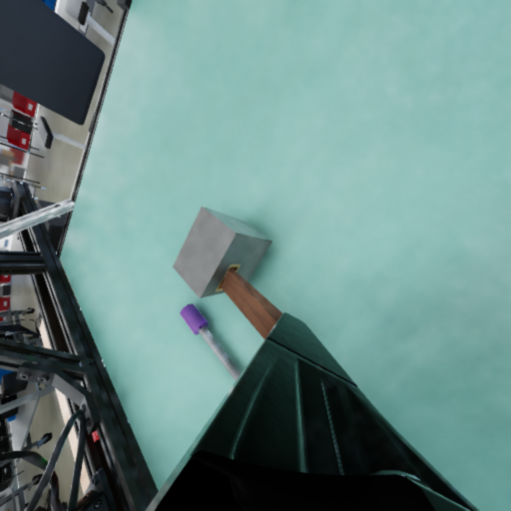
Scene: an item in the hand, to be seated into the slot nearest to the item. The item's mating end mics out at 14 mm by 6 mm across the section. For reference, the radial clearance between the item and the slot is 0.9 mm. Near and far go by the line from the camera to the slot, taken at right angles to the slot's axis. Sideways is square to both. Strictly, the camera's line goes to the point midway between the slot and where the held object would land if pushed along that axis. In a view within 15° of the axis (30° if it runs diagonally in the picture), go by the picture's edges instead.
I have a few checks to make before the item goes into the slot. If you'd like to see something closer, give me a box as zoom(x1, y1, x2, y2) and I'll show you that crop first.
zoom(190, 240, 300, 350)
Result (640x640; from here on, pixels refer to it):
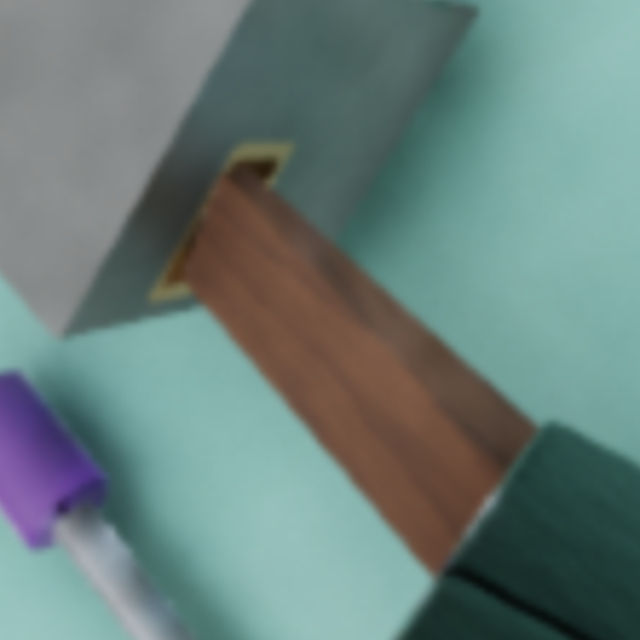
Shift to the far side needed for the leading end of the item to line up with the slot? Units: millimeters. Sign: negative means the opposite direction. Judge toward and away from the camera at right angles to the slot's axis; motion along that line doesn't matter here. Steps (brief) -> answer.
Leading end at [211, 221], slot at [222, 221]
Gap along the axis ≈ 1.8 mm
Pushed straight in, it lands at [199, 210]
Its miss has a component of 24.3 px to the near side
Scale that way ≈ 4.69 px/mm
Offset = 24.3 / 4.69 = 5.2 mm
So: 5.2
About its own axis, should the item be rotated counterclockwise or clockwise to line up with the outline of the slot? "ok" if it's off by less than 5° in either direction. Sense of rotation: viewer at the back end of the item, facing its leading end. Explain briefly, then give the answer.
Across its leading end, its midline runs from [190, 274] to [232, 165]
Matched to the slot, that would run from [177, 277] to [245, 163]
So it's rolled about 14° counterclockwise
So: Clockwise
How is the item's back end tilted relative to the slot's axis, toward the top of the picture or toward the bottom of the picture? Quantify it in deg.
1° down
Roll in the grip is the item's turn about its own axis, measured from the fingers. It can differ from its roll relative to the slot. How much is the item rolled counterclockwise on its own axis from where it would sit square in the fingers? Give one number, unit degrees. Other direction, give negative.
11
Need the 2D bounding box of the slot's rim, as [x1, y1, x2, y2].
[160, 157, 282, 287]
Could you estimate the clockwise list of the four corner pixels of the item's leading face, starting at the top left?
[218, 169], [247, 161], [204, 268], [176, 279]
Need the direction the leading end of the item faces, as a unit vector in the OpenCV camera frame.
[-0.69, -0.57, 0.45]
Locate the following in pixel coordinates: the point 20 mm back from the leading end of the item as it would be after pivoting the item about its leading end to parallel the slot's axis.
[354, 362]
